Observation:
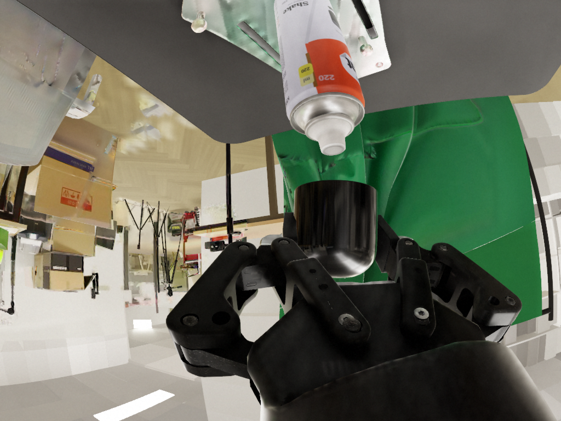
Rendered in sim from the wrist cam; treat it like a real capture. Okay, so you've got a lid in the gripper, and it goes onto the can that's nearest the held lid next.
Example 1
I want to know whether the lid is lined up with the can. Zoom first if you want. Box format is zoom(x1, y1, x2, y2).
zoom(240, 110, 440, 310)
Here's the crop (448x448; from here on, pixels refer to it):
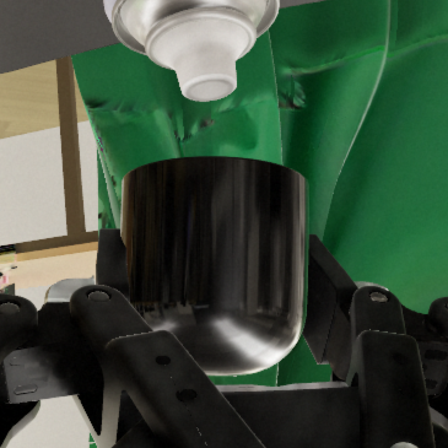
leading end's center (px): (215, 185)
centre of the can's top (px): (209, 90)
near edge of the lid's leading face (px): (210, 155)
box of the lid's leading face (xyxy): [122, 155, 308, 208]
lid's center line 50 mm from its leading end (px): (209, 363)
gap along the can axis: 23 mm
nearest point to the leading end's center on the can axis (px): (222, 169)
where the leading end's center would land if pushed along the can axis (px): (204, 111)
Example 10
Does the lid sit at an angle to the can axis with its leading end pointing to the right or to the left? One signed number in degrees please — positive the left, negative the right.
-8.4
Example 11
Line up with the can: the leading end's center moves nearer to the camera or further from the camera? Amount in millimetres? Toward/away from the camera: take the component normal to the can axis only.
nearer, 14 mm
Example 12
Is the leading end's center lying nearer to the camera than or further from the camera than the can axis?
further
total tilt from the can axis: 8.4°
